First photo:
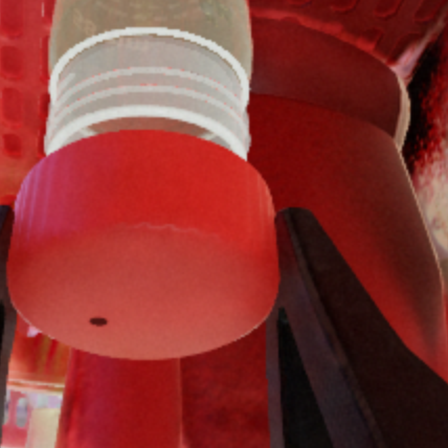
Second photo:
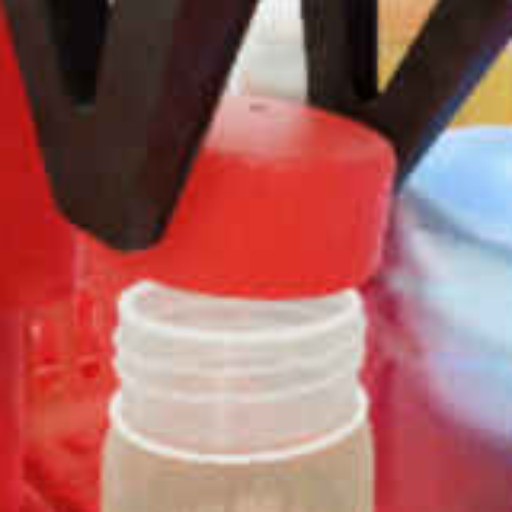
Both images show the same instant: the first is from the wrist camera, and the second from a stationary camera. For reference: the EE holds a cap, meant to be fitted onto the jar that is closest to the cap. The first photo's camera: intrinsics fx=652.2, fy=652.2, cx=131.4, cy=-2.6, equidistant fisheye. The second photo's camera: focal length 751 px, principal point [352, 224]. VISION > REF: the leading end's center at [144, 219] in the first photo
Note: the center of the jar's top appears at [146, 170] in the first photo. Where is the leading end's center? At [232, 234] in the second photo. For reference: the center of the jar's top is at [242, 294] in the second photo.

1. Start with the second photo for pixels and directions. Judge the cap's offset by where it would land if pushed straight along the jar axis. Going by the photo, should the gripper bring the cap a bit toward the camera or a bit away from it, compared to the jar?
A bit toward the camera, 1.8 mm.
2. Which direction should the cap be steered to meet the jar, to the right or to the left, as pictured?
It should be steered to the right.
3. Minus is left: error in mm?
-1.5 mm
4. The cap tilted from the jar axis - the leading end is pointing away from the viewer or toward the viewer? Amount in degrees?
9° away
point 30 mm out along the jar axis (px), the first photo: [140, 339]
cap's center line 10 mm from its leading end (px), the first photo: [143, 268]
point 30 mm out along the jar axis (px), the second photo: [244, 81]
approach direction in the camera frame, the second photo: [-0.04, 0.98, 0.19]
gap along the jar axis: 8.4 mm
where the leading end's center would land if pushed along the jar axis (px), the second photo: [232, 290]
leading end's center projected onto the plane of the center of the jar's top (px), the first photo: [146, 176]
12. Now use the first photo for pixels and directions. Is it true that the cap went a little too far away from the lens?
Yes
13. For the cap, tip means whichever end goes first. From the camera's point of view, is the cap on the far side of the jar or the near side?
The far side
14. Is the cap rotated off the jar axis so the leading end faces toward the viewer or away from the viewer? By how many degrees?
11° away
